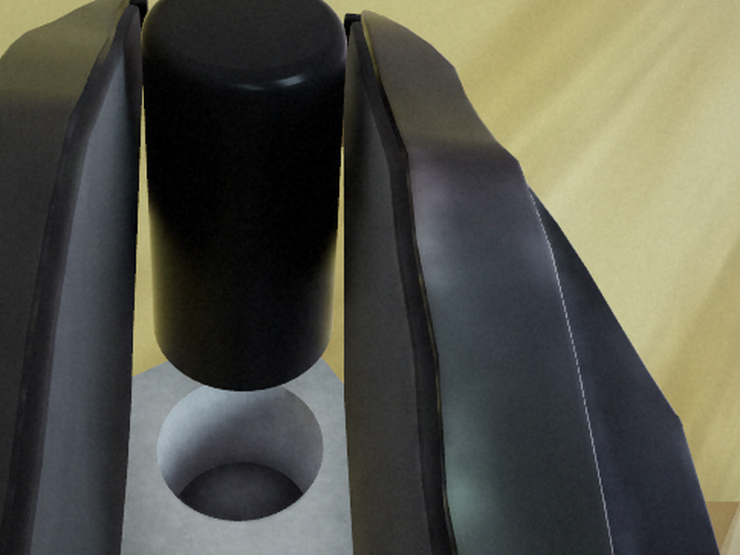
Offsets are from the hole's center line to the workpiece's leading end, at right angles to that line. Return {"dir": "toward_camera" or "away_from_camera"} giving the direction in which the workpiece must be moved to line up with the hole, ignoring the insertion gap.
{"dir": "toward_camera"}
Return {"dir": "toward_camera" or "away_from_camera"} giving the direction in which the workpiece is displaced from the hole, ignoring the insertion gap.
{"dir": "away_from_camera"}
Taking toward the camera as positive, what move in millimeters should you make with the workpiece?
1.9 mm
